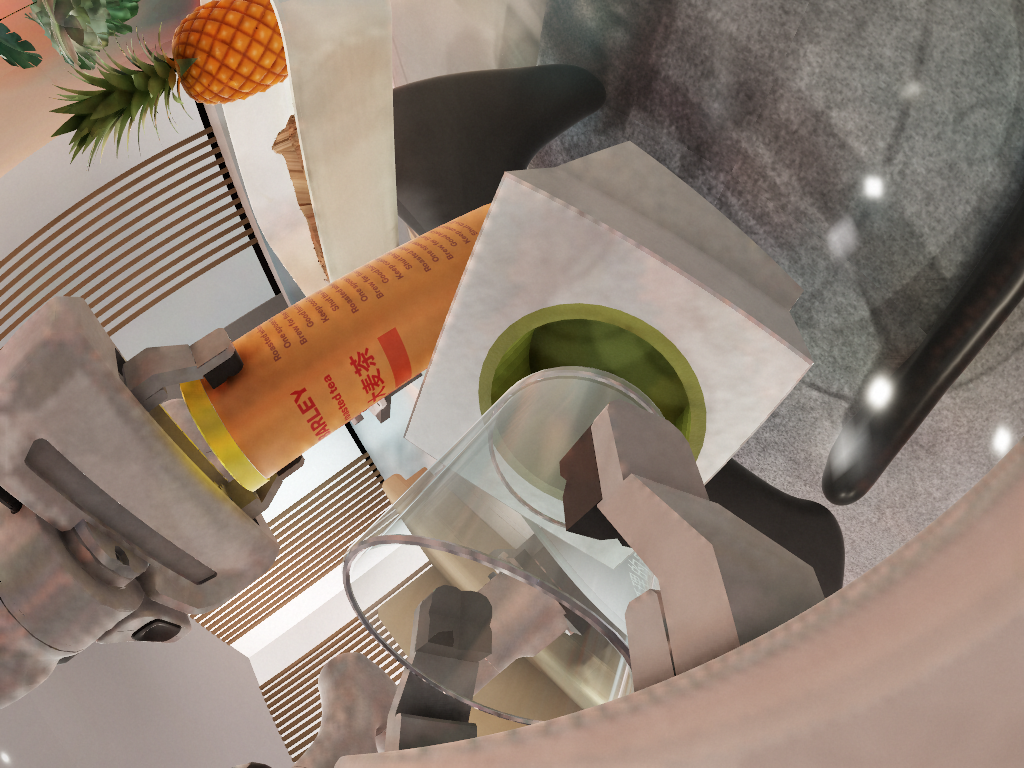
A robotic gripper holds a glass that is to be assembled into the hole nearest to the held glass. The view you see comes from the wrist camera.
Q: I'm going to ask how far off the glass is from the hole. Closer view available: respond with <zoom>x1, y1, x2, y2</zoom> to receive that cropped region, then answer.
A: <zoom>330, 210, 830, 710</zoom>
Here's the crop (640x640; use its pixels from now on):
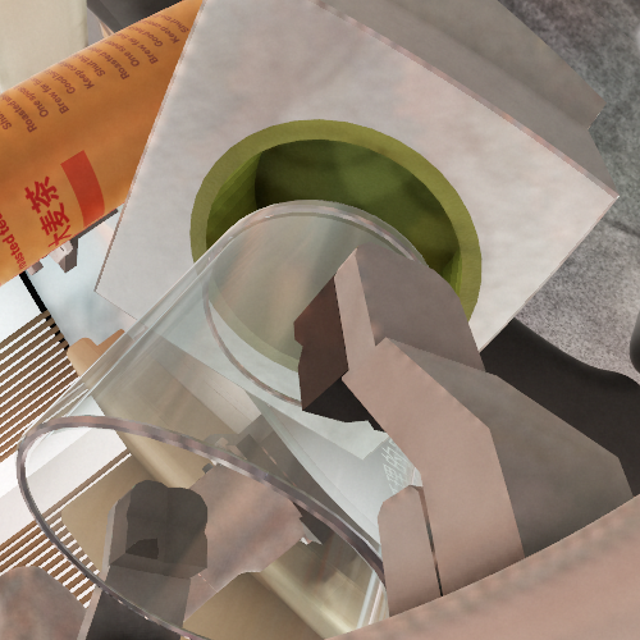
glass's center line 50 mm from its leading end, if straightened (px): (241,474)
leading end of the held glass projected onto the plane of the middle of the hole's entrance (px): (332,287)
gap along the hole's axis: 9.0 mm
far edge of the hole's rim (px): (286,355)
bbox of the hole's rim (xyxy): [206, 140, 462, 370]
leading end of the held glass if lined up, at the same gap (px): (318,287)
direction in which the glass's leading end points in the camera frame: [0.38, -0.44, 0.82]
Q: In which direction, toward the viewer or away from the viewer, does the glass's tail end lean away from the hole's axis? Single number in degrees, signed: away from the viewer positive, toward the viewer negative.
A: -1
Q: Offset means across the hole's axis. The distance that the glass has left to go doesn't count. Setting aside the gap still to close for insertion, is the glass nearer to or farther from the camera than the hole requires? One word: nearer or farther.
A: farther
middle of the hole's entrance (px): (328,266)
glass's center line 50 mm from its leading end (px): (242,473)
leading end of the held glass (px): (323,308)
